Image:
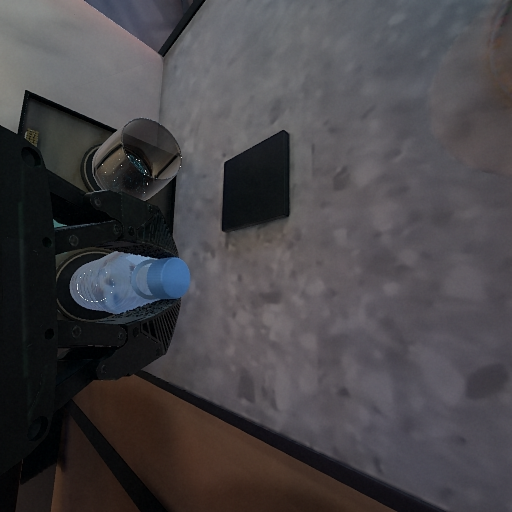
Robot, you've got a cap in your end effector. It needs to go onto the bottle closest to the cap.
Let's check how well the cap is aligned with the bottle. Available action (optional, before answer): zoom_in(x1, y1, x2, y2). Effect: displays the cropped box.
zoom_in(110, 230, 210, 330)
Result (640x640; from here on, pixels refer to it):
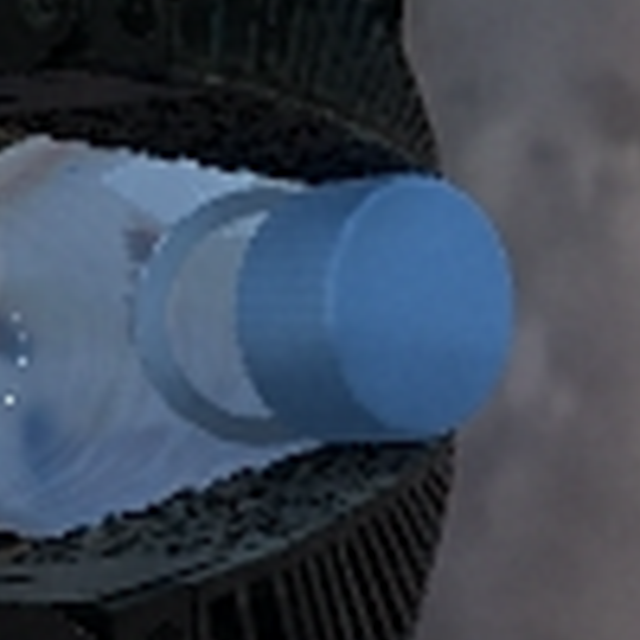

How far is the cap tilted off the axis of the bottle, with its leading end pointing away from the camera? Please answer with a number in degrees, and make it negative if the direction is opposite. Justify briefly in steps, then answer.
If it were straight, the cap would be seen about 26° from end-on
It's seen about 44° from end-on
Its rear end leans 44 - 26 = 18° further from the camera, so its leading end points nearer to the camera
=> -18

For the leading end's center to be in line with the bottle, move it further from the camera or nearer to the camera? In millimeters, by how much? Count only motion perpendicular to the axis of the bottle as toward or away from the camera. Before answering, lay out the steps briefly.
Leading end at (340, 312), bottle at (309, 311)
Gap along the axis ≈ 7.0 mm
Pushed straight on, it lands at (312, 315)
Its miss has a component of 2.8 px further from the camera
Scale that way ≈ 8.07 px/mm
Offset = 2.8 / 8.07 = 0.3 mm
=> Nearer, 0.3 mm

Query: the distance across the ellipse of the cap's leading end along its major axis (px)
260 px

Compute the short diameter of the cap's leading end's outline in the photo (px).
199 px

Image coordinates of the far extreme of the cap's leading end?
(432, 301)

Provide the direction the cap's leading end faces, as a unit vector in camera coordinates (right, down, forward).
[-0.89, 0.10, 0.44]
